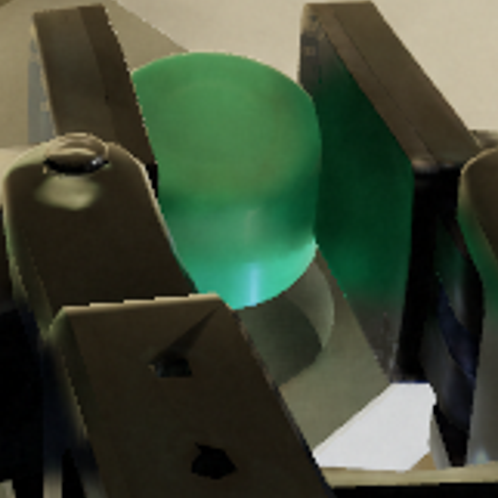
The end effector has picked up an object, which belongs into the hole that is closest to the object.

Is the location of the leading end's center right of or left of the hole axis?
Left

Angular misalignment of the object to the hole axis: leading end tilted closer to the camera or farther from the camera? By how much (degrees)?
1° closer

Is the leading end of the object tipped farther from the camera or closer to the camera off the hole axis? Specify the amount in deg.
1° closer

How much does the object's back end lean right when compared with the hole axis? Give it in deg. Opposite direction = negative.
0

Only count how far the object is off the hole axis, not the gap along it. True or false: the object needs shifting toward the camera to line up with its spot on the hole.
True

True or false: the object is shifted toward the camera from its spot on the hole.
False

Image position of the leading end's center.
(202, 225)

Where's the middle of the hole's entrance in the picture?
(215, 301)

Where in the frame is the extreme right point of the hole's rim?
(333, 313)

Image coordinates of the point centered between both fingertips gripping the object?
(195, 94)

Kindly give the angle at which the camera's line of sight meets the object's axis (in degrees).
42

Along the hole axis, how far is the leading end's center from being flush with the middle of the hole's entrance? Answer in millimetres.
7 mm

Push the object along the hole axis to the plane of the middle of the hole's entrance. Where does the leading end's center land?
(199, 268)
